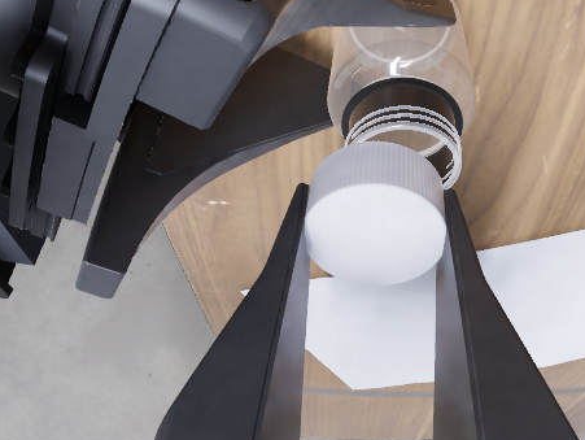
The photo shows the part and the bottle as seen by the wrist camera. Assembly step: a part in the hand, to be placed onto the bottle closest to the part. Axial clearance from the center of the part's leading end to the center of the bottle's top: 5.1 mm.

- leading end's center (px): (373, 192)
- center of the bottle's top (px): (402, 169)
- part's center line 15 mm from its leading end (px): (371, 231)
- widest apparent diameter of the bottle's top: 119 px
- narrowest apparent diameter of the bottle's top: 82 px
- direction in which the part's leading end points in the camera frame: [0.04, -0.63, 0.77]
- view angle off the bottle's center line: 47°
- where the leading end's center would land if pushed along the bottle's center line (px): (374, 178)
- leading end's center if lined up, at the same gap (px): (402, 182)

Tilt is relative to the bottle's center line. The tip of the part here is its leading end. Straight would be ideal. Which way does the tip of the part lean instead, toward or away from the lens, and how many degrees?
Away from the lens, 9°

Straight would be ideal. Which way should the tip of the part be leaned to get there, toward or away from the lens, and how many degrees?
Toward the lens, 9°

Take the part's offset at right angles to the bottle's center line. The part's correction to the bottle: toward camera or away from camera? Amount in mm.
Toward camera, 4.1 mm.

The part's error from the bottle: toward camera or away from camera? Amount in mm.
Away from camera, 4.1 mm.
